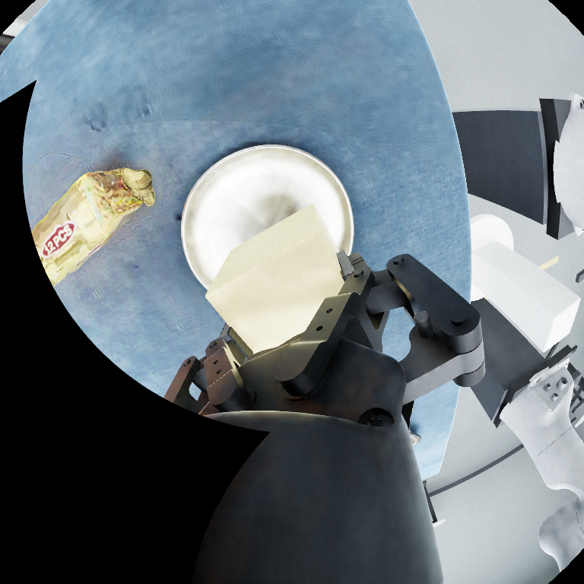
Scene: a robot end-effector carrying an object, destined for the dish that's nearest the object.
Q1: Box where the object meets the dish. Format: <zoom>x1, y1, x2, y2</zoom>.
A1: <zoom>110, 70, 450, 410</zoom>
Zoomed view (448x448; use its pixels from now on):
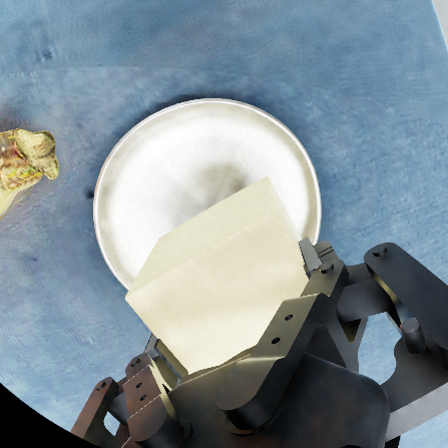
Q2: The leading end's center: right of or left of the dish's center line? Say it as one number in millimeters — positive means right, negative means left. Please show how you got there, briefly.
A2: Leading end at [242, 257], dish at [208, 220]
Gap along the axis ≈ 5.9 mm
Pushed straight in, it lands at [241, 253]
Its miss has a component of 28.6 px right
Scale that way ≈ 1.72 px/mm
Offset = 28.6 / 1.72 = 16.6 mm
Answer: 16.6
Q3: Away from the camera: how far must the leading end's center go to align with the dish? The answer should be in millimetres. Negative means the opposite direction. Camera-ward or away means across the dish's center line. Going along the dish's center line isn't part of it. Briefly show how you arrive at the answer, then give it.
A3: Leading end at [242, 257], dish at [208, 220]
Gap along the axis ≈ 5.9 mm
Pushed straight in, it lands at [241, 253]
Its miss has a component of 35.8 px away from the camera
Scale that way ≈ 1.6 px/mm
Offset = 35.8 / 1.6 = 22.4 mm
Answer: -22.4
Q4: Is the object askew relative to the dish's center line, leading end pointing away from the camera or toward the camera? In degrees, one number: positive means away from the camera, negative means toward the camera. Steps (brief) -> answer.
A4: If it were straight, the object would be seen about 25° from end-on
It's seen about 24° from end-on
Its tail end leans 25 - 24 = 1° toward the camera, so its leading end points away from the camera
Answer: 1
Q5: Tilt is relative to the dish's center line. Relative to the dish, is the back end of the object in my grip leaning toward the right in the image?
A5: No
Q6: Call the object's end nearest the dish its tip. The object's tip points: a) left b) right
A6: b
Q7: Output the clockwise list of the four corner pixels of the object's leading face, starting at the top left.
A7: [157, 238], [267, 175], [322, 276], [221, 325]
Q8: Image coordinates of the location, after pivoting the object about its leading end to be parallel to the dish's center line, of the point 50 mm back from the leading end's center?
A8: [251, 302]
